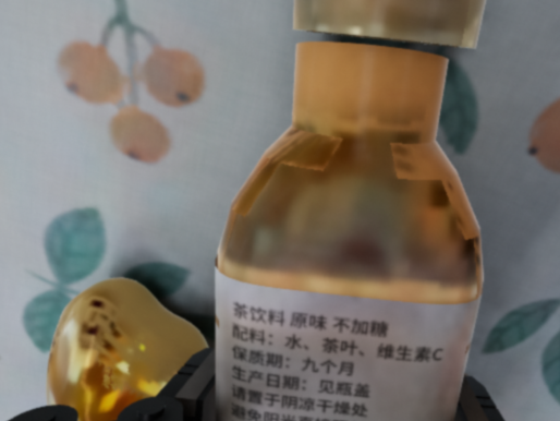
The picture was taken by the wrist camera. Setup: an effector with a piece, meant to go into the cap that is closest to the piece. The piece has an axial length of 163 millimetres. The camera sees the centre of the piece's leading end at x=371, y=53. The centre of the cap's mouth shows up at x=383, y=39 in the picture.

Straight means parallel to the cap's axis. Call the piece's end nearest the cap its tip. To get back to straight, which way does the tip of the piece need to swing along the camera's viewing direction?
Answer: Toward the camera
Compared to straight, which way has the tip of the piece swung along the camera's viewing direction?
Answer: Away from the camera
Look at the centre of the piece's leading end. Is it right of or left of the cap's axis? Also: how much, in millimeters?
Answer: left, 2.2 mm
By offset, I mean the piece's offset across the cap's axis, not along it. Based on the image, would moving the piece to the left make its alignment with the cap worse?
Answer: Yes
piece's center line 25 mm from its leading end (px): x=360, y=159
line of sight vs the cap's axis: 89°
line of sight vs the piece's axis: 85°
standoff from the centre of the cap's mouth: 3.3 mm
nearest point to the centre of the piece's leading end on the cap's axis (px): x=381, y=54
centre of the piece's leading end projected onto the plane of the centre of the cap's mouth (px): x=373, y=38
